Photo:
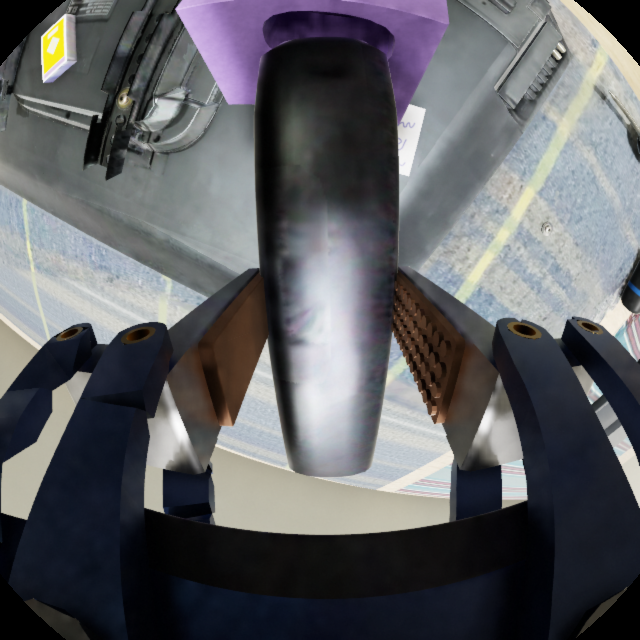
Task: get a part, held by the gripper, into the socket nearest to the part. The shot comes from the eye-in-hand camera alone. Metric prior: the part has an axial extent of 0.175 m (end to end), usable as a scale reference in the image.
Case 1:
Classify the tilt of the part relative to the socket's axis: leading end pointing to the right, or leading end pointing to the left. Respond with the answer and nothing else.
Left
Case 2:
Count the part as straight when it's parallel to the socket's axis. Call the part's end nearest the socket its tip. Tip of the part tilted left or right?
Left
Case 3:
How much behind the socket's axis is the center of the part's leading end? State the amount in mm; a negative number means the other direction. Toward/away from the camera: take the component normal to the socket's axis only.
0.3
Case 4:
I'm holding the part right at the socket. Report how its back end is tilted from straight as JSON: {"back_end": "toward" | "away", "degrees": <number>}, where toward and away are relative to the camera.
{"back_end": "away", "degrees": 13}
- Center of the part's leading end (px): (323, 49)
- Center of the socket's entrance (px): (327, 38)
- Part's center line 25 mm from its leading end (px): (325, 109)
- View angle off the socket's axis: 40 degrees
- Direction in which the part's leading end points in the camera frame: [-0.02, -0.93, -0.37]
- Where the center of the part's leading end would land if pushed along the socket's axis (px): (326, 38)
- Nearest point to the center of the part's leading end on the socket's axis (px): (324, 49)
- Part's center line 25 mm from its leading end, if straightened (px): (309, 99)
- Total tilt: 19 degrees
